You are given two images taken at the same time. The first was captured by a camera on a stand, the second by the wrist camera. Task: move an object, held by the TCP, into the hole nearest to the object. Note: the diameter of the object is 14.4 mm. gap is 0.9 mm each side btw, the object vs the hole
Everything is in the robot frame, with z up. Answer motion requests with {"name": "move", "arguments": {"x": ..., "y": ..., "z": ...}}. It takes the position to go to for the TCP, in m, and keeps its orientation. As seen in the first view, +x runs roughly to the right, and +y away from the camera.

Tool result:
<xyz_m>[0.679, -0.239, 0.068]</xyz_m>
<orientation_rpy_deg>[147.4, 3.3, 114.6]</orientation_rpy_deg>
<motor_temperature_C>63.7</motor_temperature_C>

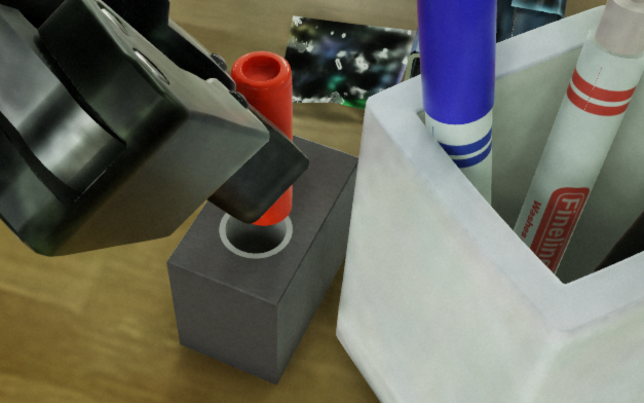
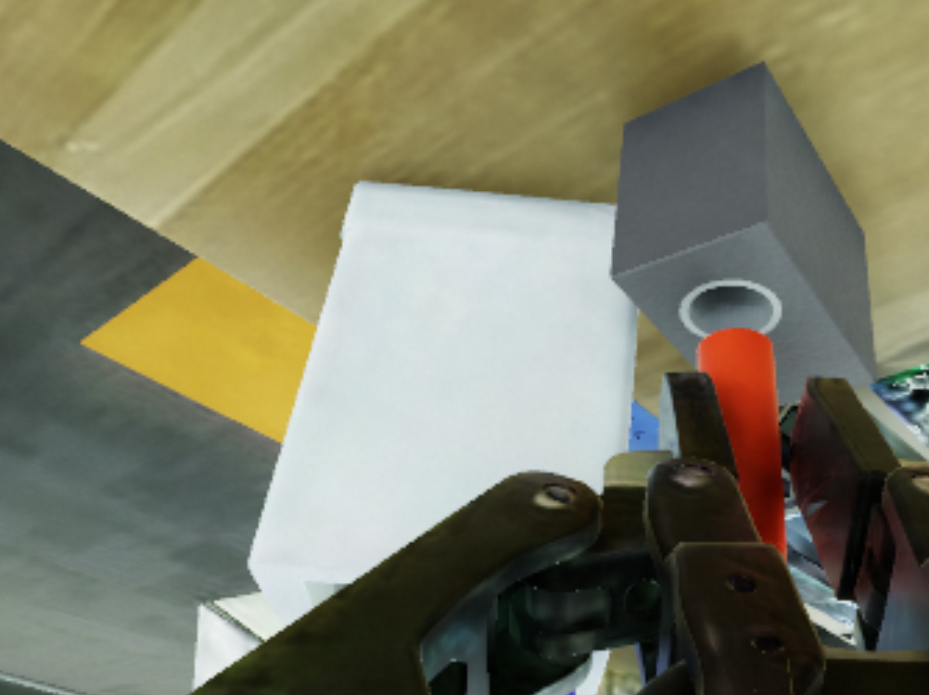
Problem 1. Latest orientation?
[147.4, 3.3, 114.6]
